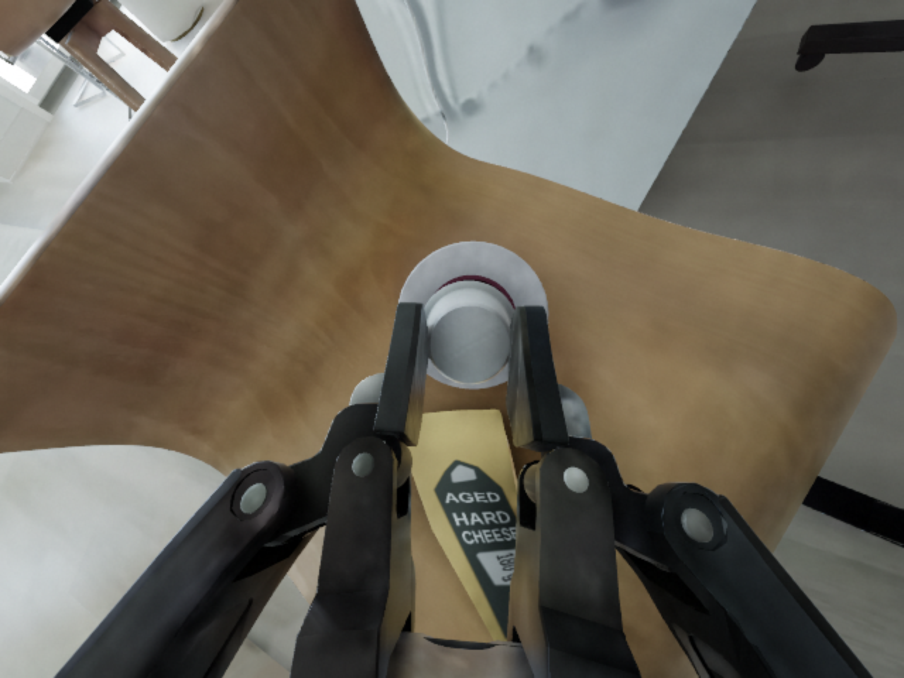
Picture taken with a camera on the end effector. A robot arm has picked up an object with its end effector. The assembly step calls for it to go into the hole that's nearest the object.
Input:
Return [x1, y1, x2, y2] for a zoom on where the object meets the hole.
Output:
[360, 220, 560, 420]
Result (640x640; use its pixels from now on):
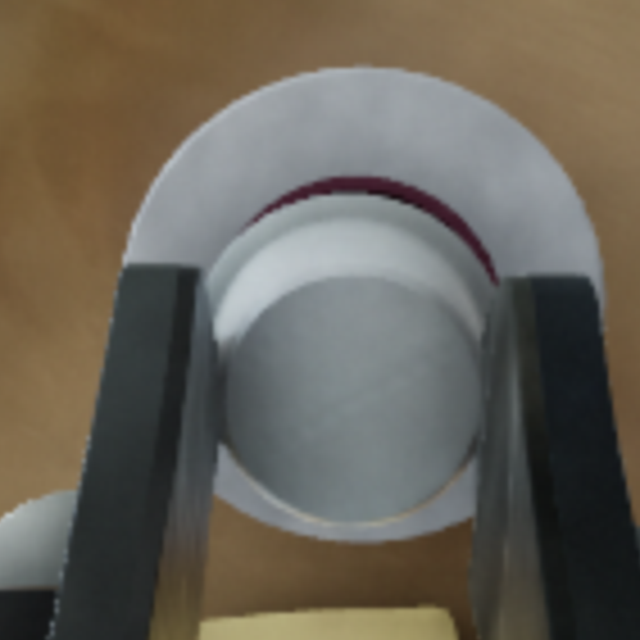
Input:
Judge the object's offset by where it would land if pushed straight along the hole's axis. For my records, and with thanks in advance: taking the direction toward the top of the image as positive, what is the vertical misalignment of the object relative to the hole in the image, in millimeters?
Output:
+1.7 mm
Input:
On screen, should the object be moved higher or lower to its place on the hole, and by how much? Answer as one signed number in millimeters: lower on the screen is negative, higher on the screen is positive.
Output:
-1.7 mm
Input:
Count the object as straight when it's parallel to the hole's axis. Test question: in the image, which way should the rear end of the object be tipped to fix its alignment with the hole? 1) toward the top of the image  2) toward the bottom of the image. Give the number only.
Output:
2
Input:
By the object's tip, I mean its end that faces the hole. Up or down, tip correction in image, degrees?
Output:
Up 3.1°
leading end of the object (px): (347, 355)
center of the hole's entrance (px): (355, 325)
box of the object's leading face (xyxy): [190, 193, 506, 503]
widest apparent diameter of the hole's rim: 267 px
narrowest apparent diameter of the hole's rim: 259 px
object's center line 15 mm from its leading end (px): (350, 384)
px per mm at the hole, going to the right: 6.7
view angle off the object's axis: 12.3°
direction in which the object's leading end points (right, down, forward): [0.03, -0.24, 0.97]
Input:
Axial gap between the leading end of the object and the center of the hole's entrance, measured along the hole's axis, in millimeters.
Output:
Can't tell exactly from nearly end-on: about 20 to 34 mm. A side view would help.
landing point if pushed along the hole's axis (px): (353, 314)
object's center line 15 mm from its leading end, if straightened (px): (341, 392)
